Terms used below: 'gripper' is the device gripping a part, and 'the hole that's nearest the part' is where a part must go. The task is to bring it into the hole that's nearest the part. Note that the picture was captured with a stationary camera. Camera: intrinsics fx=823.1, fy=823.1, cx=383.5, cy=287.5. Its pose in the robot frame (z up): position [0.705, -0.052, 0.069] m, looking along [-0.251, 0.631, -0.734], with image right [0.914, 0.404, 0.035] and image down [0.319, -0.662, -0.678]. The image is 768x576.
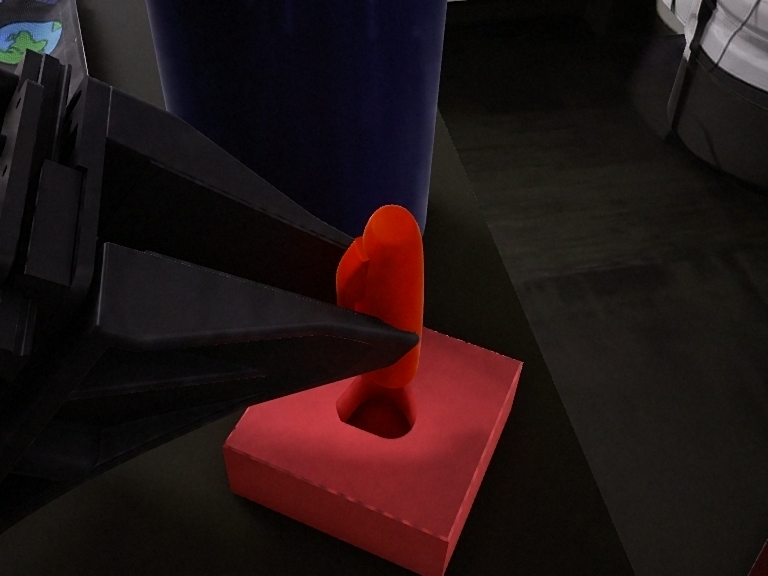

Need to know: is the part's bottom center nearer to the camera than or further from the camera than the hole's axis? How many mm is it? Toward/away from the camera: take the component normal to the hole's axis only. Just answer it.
0.0 mm
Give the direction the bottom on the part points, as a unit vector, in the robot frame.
[-0.03, 0.07, -1.00]
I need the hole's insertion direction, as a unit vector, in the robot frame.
[0.00, 0.00, -1.00]
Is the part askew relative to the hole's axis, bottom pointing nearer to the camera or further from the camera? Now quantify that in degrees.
Further, 4.3 degrees
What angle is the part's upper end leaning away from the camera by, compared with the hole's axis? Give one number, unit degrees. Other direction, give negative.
-4.3
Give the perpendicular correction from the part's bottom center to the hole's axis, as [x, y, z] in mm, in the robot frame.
[0.1, 0.1, 0.0]
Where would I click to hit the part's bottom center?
(382, 353)
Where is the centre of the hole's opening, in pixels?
(380, 402)
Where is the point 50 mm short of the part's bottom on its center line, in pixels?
(389, 226)
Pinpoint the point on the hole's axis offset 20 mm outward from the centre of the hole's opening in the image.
(382, 359)
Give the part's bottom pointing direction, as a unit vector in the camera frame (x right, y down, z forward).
[-0.03, 0.62, 0.78]
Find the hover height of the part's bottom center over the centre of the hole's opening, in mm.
22.5 mm
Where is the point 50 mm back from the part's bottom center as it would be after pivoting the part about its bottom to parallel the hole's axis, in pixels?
(389, 214)
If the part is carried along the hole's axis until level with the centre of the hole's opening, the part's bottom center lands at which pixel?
(379, 402)
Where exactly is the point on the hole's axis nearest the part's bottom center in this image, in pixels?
(382, 353)
